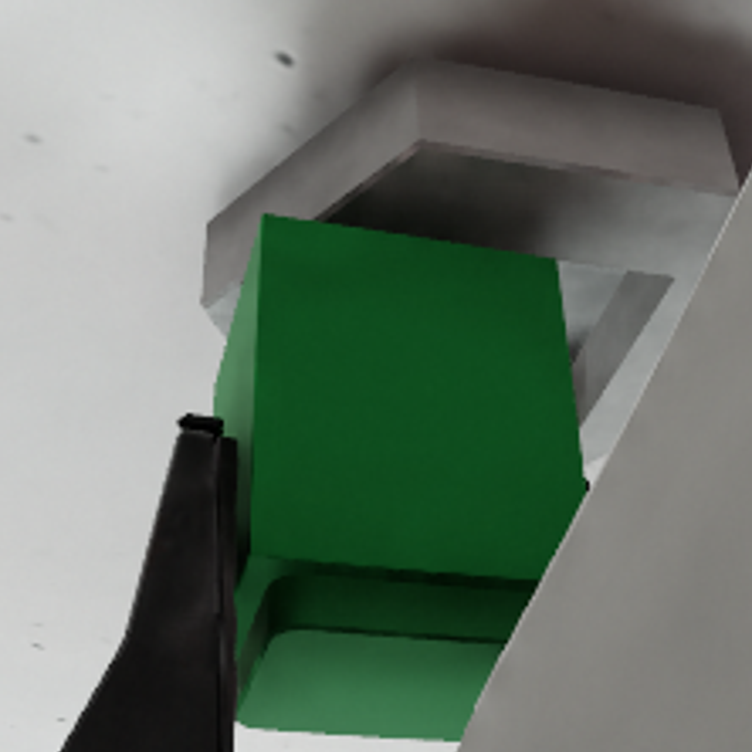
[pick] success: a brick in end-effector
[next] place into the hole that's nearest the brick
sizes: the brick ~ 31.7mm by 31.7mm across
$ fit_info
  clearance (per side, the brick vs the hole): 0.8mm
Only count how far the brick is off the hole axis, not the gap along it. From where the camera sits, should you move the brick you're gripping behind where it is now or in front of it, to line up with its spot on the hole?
Behind

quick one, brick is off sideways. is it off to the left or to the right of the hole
to the left
